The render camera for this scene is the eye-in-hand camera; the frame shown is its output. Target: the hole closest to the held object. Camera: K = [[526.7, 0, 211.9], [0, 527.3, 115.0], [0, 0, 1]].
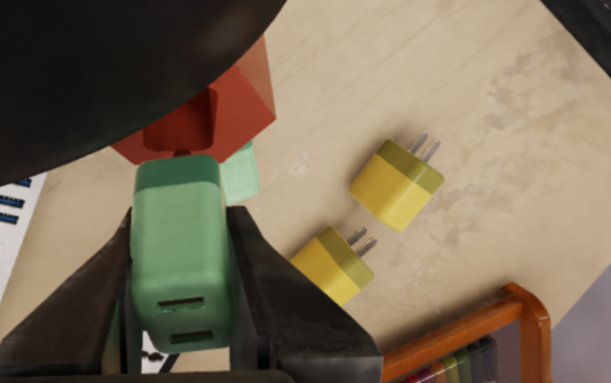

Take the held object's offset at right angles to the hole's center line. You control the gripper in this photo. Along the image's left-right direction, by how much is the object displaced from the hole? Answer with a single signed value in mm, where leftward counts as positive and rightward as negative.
-2.2 mm
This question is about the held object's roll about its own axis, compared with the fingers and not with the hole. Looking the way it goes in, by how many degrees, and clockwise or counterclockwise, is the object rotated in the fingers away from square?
It's rotated 9° counterclockwise away from square.
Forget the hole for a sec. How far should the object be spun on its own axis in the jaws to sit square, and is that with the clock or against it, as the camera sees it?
9 degrees with the clock
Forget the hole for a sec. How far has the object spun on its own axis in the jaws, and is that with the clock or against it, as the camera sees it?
9 degrees against the clock
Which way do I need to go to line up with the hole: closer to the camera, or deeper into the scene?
Closer to the camera.
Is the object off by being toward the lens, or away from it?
Away from the lens, 3.7 mm.
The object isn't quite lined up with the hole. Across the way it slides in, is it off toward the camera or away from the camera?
away
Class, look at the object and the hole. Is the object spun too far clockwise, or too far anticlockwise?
anticlockwise
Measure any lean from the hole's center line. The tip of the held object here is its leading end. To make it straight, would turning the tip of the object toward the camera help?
Yes
